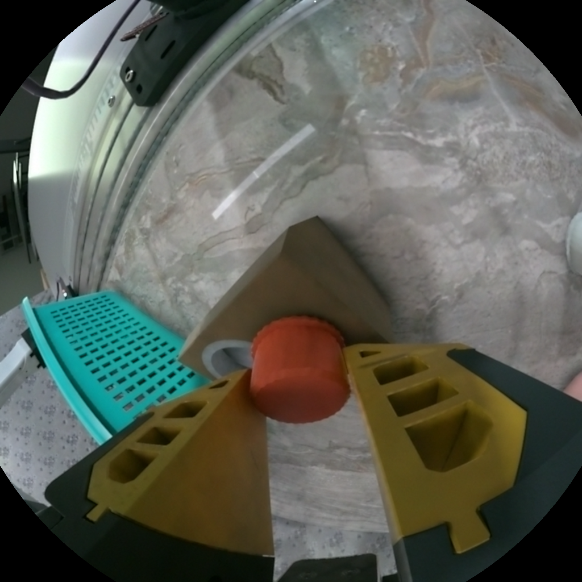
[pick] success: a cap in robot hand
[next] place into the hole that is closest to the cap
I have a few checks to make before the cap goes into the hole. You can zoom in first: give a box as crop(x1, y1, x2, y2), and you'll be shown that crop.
crop(160, 120, 490, 450)
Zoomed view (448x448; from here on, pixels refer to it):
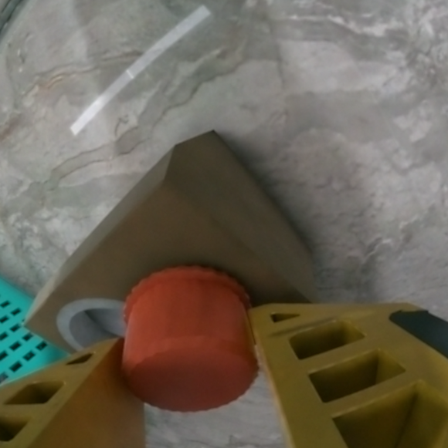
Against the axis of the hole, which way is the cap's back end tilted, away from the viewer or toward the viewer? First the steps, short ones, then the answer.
If it were straight, the cap would be seen about 54° from end-on
It's seen about 46° from end-on
Its back end leans 54 - 46 = 8° toward the viewer, so its leading end points away from the viewer
So: toward
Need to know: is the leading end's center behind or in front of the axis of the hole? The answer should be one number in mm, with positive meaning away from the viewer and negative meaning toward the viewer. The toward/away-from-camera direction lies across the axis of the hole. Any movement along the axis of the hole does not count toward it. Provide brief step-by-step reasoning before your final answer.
Leading end at (187, 316), hole at (119, 340)
Gap along the axis ≈ 4.3 mm
Pushed straight in, it lands at (189, 303)
Its miss has a component of 50.4 px toward the viewer
Scale that way ≈ 1.84 px/mm
Offset = 50.4 / 1.84 = 27.4 mm
So: -27.4
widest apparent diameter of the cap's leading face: 127 px
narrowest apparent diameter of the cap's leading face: 88 px
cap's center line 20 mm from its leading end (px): (191, 380)
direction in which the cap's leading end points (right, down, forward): [-0.01, -0.51, 0.86]
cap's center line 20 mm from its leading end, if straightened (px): (179, 386)
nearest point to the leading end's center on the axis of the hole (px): (116, 351)
